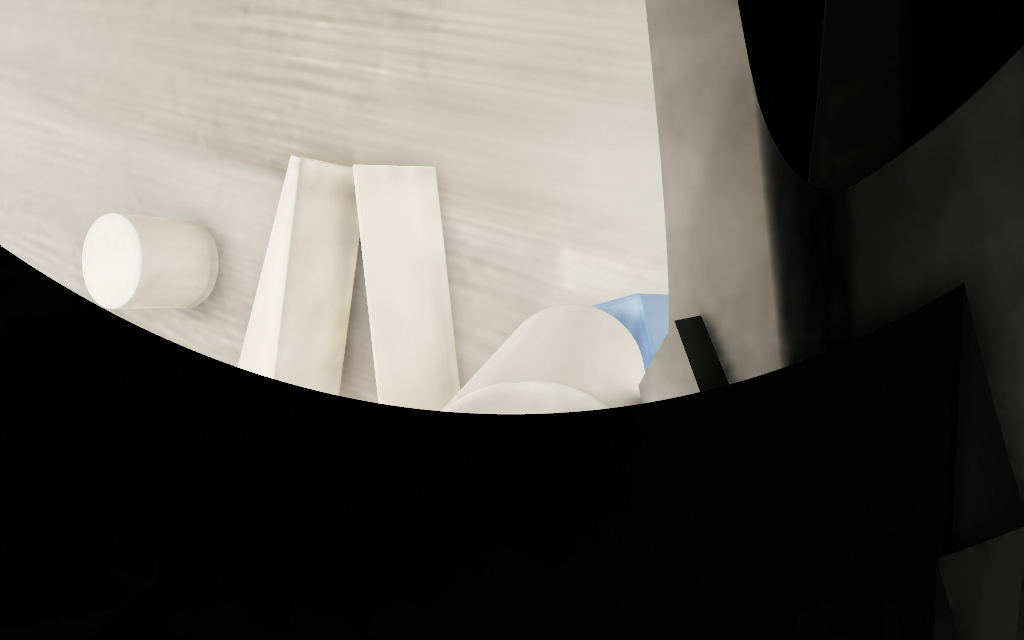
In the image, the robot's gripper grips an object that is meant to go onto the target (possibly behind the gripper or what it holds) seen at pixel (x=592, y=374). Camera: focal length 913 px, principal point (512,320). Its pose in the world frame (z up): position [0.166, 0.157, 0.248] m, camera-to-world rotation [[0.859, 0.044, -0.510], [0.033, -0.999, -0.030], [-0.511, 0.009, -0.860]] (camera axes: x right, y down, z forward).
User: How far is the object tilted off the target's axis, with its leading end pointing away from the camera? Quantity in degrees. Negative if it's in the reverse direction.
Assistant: 23

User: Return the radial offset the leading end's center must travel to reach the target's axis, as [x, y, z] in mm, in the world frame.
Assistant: [-0.1, -0.5, 0.0]

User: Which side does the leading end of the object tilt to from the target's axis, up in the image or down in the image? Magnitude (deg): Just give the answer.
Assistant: Up, 9°

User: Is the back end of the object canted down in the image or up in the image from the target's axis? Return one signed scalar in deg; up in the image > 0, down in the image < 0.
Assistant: -9

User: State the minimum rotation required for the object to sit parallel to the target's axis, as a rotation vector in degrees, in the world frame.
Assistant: [-5, -24, 0]

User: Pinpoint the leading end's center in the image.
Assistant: (572,374)

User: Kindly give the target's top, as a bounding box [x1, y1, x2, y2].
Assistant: [520, 291, 671, 452]

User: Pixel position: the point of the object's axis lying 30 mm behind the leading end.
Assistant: (563,404)

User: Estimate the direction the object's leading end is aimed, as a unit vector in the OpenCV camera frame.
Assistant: [0.12, -0.11, 0.99]

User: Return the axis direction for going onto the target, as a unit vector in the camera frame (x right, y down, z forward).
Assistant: [0.51, -0.01, 0.86]

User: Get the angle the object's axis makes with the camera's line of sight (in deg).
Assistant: 10°

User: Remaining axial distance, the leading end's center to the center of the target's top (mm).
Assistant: 9.9 mm

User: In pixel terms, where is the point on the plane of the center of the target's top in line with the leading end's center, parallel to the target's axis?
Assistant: (593,371)

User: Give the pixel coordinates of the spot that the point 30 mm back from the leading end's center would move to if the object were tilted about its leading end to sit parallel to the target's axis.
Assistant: (494,385)

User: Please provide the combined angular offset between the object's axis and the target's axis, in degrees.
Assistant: 25°
